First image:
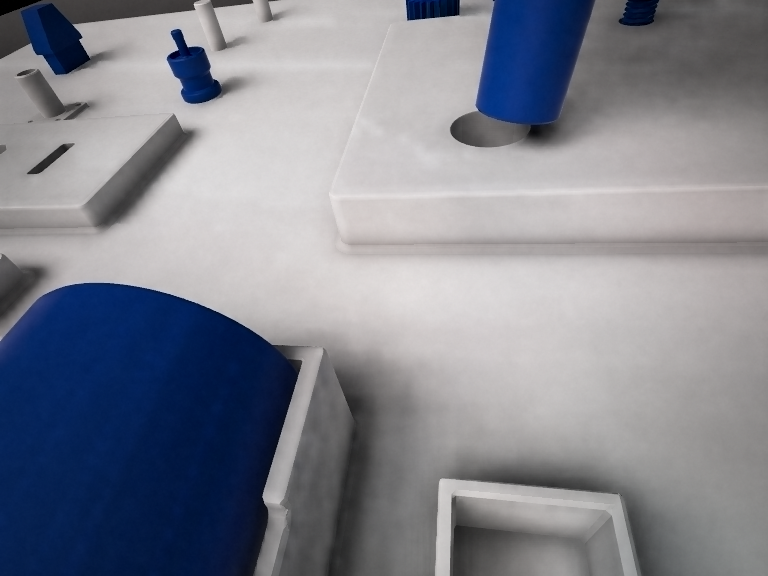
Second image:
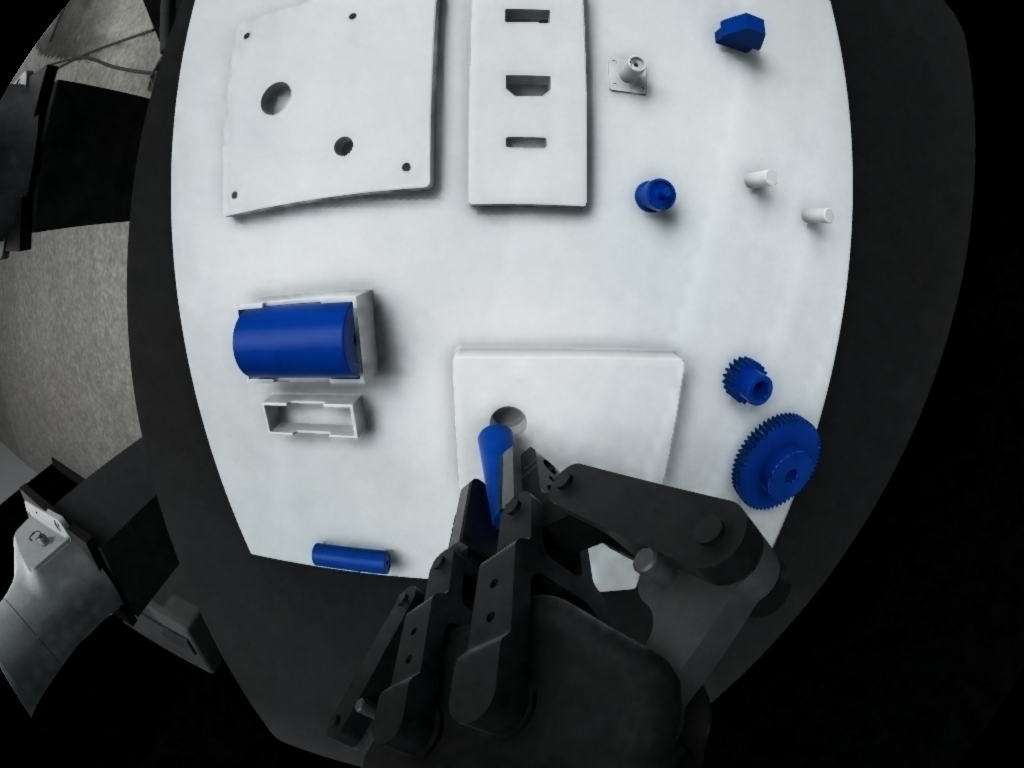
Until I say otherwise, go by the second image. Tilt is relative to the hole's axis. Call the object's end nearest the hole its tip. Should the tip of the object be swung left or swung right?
It should be swung right.
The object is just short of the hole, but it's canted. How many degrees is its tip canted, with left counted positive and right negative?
+10°
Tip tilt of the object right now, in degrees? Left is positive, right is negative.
+10°
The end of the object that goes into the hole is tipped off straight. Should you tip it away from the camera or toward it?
away
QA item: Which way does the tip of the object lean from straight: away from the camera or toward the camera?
The tip leans 9° toward the camera.
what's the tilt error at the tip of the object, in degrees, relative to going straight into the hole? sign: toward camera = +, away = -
+9°
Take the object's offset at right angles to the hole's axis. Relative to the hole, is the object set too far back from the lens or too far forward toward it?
Too far back from the lens, 4.9 mm.
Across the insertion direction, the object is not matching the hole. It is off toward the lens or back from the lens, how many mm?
Back from the lens, 4.9 mm.
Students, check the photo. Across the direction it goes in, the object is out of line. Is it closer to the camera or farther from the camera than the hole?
Farther
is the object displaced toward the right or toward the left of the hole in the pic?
toward the left
